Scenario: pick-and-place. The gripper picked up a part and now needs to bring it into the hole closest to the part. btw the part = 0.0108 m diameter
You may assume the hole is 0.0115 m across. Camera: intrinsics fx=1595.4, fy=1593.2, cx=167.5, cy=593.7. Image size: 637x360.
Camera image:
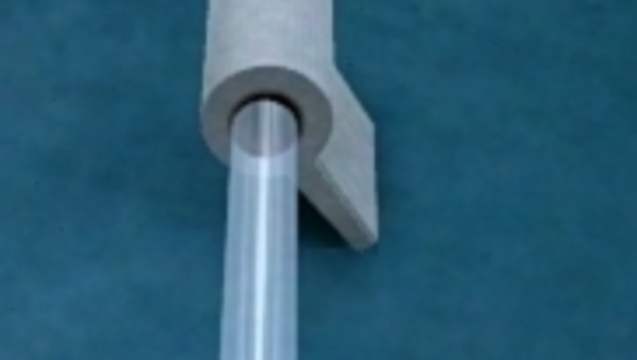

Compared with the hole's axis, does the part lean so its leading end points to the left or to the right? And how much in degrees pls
Left, 0.2 degrees
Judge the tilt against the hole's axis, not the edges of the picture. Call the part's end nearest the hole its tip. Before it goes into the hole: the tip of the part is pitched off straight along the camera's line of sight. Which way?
Away from the lens
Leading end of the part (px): (264, 130)
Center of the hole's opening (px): (266, 123)
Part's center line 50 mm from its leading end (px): (259, 310)
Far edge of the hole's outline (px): (265, 152)
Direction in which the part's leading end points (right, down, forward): [0.06, -0.73, 0.68]
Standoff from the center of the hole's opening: 0.5 mm
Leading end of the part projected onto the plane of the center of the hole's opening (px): (264, 128)
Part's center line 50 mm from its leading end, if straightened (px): (257, 332)
